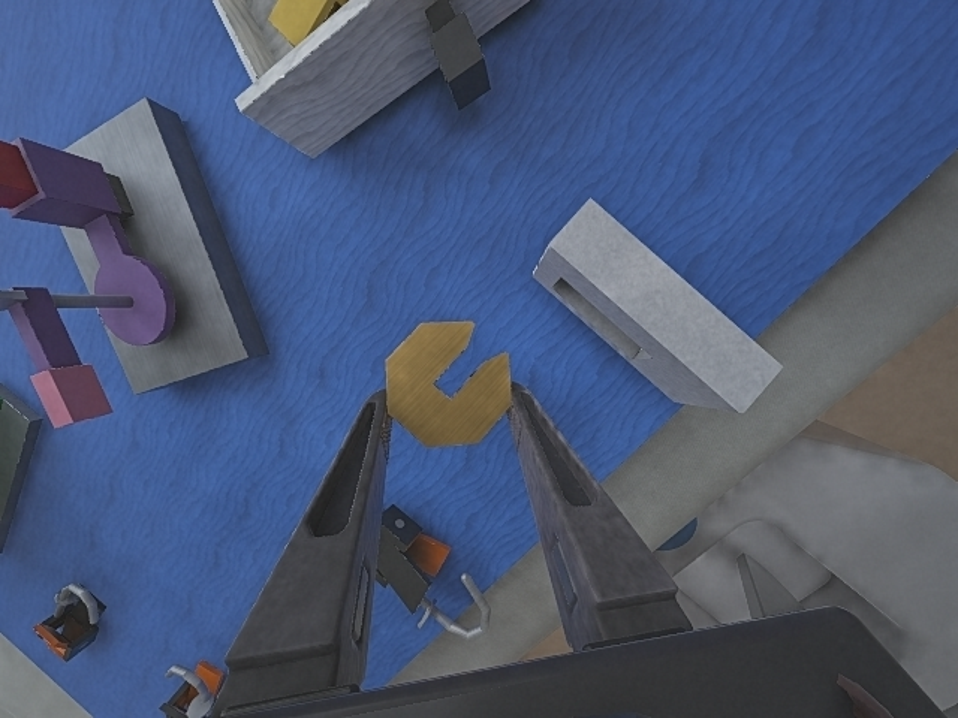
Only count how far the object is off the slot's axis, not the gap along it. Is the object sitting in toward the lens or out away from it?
in

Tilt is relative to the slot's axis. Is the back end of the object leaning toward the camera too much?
Yes

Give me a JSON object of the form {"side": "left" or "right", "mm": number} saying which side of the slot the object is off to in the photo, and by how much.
{"side": "left", "mm": 27.0}
